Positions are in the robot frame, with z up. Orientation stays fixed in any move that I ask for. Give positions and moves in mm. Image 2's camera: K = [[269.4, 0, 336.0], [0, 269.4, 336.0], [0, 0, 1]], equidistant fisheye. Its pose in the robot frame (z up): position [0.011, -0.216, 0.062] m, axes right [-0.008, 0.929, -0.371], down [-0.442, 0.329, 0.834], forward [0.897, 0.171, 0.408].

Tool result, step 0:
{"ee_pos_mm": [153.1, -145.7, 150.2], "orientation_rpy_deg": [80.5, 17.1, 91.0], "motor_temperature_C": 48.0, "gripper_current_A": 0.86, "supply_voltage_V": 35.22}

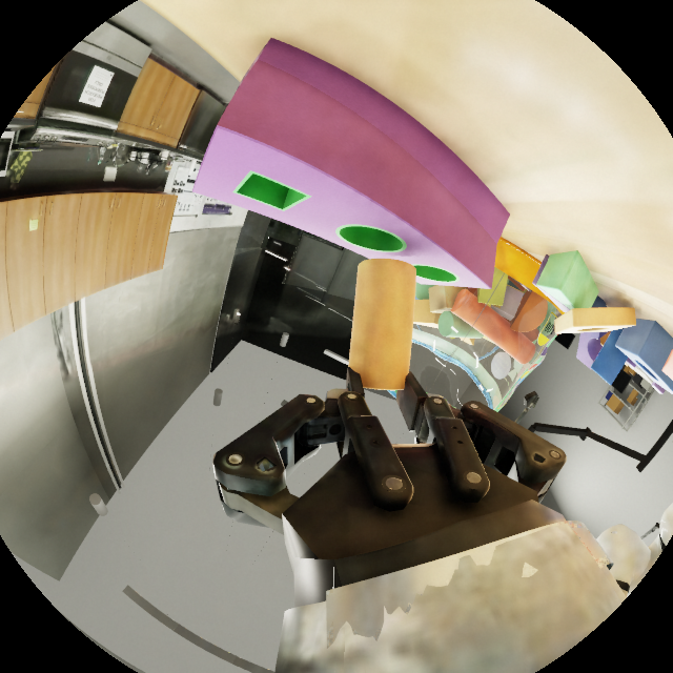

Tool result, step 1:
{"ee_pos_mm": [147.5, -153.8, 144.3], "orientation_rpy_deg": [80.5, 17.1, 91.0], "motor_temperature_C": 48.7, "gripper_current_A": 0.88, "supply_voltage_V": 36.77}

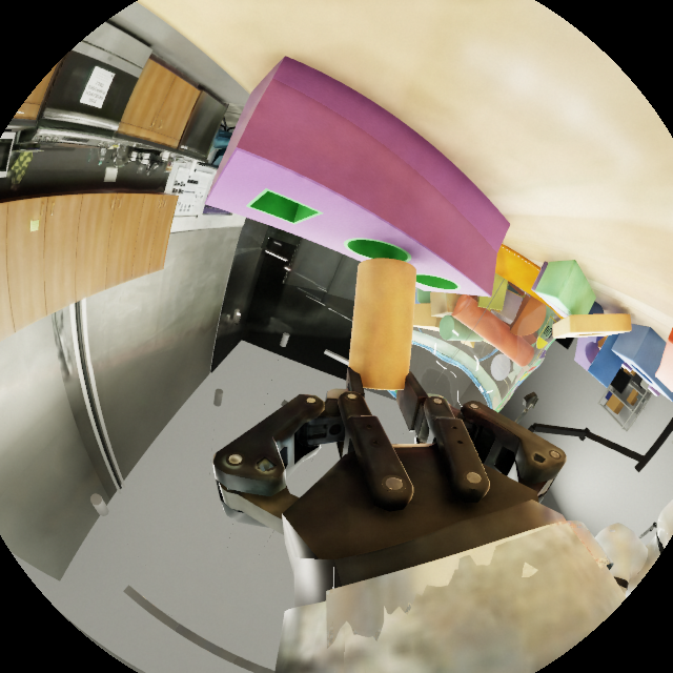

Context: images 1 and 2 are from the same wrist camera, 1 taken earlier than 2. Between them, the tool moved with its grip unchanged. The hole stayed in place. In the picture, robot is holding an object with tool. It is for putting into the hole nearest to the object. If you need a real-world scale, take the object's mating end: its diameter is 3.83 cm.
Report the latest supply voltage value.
36.77 V
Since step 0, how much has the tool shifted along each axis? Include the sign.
[-5.6, -8.1, -5.9]
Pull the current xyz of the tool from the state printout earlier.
[147.5, -153.8, 144.3]
